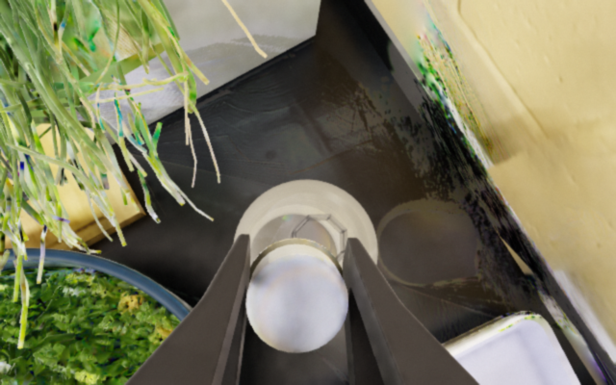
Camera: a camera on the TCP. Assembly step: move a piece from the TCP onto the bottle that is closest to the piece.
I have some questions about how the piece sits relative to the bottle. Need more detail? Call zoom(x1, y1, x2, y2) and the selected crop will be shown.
zoom(130, 115, 400, 385)
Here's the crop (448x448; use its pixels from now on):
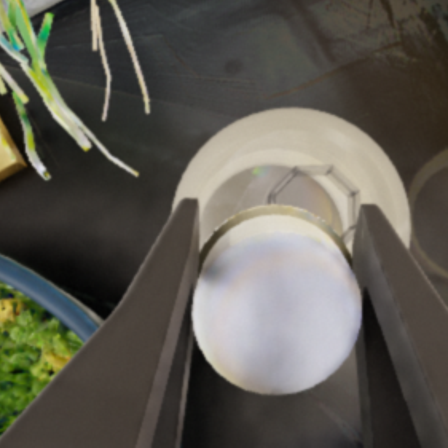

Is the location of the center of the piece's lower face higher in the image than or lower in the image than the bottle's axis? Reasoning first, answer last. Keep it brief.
Leading end at (274, 286), bottle at (316, 210)
Gap along the axis ≈ 41.5 mm
Pushed straight on, it lands at (267, 279)
Its miss has a component of 69.6 px down in the image
Scale that way ≈ 3.91 px/mm
Offset = 69.6 / 3.91 = 17.8 mm
Answer: lower

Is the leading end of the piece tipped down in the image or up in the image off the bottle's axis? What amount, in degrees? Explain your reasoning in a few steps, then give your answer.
Leading end at (274, 286)
10 mm back along its center line: (276, 301)
If it were straight, that would be at (276, 289)
The difference has a component of 11.8 px down in the image
At about 5.57 px/mm, that's 11.8 / 5.57 = 2.1 mm
Its tail end leans asin(2.1 / 10) = 12° that way, so its leading end points up in the image
Answer: up, 12°
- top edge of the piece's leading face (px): (275, 204)
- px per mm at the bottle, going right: 3.8
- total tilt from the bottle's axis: 12°
